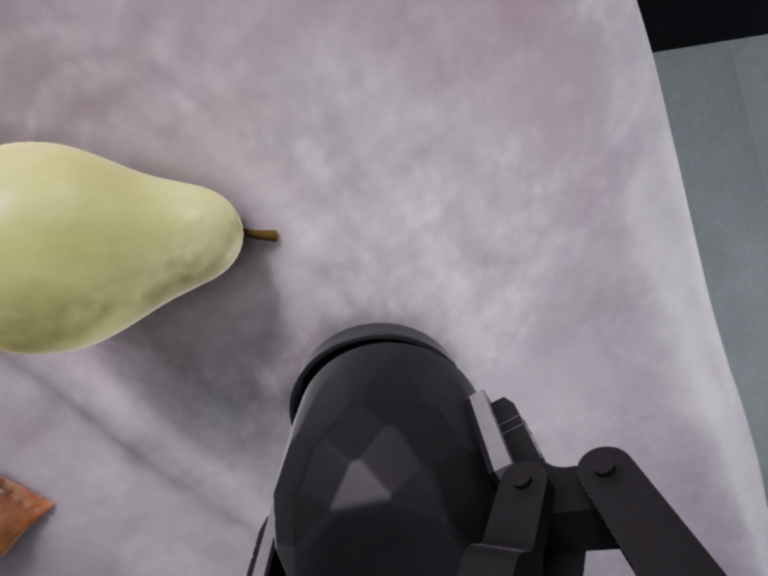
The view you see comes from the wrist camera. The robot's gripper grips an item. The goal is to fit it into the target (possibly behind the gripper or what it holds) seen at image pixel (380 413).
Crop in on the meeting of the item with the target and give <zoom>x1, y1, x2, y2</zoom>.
<zoom>130, 166, 540, 576</zoom>
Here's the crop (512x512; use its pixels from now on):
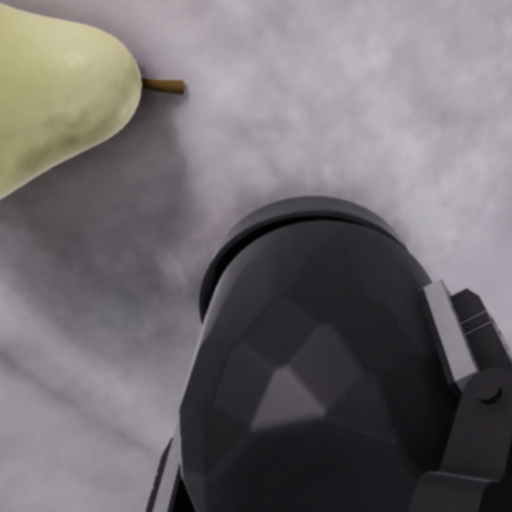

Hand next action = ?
Swing the item's tail end 4° to the right and 8° further from the camera, pivoting on its leading end. Shift the item 3.9 mm to the left and 9.9 mm further from the camera. Then slide it straight in.

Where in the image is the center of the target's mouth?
(312,309)

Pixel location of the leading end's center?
(325,328)

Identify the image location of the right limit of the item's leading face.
(442,324)

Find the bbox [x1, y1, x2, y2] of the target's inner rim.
[205, 217, 418, 387]

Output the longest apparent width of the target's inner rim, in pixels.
212 px

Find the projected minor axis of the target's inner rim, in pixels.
170 px

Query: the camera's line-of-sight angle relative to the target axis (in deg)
39°

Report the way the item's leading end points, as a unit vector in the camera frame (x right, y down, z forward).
[0.03, -0.27, 0.96]

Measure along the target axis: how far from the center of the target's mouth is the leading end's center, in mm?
21.9 mm

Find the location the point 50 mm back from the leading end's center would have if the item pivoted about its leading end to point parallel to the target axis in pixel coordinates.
(336,471)

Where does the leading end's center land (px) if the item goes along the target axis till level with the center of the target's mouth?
(321,286)
